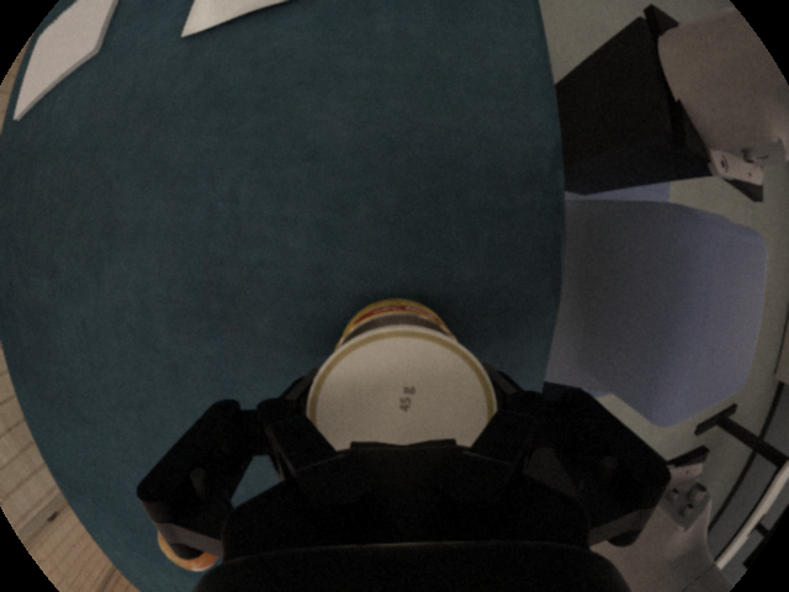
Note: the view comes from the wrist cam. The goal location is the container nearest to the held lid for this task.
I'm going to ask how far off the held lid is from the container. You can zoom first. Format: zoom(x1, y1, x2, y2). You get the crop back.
zoom(220, 260, 550, 590)
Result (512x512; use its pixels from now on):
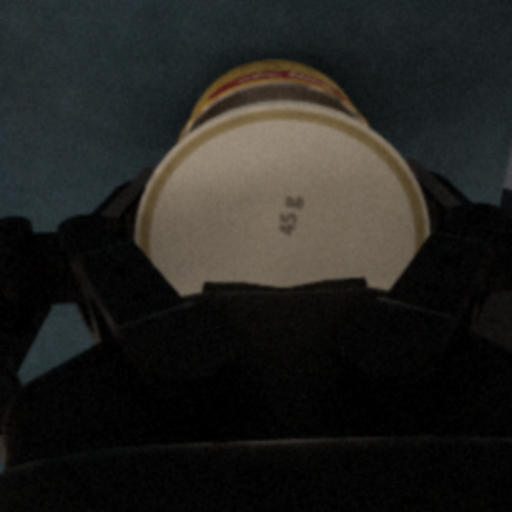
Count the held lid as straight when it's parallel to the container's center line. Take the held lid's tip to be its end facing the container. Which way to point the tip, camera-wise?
Toward the camera.
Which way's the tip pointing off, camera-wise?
Away from the camera.
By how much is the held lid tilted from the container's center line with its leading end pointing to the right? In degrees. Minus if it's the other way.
1
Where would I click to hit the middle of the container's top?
[277, 185]
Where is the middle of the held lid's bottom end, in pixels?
[282, 241]
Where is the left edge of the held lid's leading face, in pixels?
[144, 248]
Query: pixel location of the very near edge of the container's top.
[267, 78]
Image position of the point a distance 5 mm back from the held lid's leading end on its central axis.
[282, 248]
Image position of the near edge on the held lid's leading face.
[270, 100]
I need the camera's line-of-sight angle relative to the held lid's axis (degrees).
21°
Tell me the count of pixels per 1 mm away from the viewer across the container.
2.7
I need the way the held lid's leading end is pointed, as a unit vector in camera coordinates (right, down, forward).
[0.00, 0.02, 1.00]
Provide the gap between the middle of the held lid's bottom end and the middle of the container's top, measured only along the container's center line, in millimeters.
34.2 mm
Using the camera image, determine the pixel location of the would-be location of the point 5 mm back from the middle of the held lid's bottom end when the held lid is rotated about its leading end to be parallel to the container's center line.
[283, 251]
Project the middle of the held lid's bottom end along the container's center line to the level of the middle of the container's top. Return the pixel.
[277, 186]
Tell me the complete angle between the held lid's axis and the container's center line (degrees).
11°
